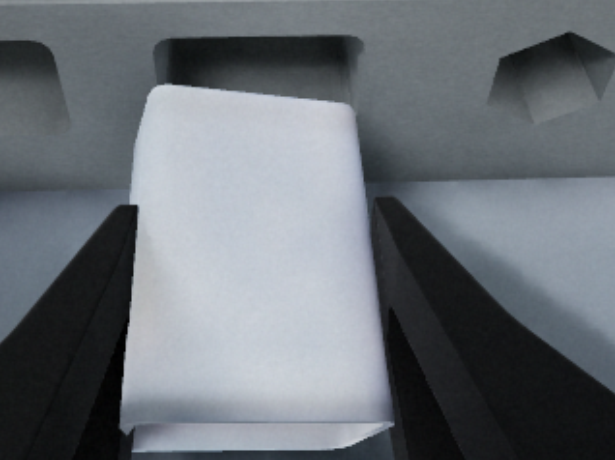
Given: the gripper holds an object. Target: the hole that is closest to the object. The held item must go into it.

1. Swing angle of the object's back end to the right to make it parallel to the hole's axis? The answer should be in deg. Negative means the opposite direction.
0
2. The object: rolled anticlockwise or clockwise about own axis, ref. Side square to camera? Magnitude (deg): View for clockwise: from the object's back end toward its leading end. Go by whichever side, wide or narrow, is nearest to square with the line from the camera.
Clockwise, 14°
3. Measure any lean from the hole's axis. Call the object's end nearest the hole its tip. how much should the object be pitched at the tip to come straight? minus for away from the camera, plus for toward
-11°
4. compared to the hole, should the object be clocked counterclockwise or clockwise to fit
counterclockwise
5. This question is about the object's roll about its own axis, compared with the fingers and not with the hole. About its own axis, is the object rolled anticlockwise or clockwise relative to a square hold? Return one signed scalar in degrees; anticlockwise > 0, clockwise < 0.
-14
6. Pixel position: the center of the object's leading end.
(242, 125)
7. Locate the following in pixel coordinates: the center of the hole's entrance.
(259, 86)
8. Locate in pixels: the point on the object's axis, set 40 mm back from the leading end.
(246, 388)
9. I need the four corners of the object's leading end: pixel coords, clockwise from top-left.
(151, 79), (359, 101), (317, 162), (133, 146)
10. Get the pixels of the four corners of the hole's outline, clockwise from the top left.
(150, 38), (367, 34), (355, 128), (163, 132)
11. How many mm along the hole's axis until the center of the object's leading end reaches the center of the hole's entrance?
8 mm
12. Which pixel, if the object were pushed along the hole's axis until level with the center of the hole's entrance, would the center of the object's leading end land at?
(242, 88)
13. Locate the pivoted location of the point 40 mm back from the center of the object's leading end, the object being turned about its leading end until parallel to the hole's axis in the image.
(243, 371)
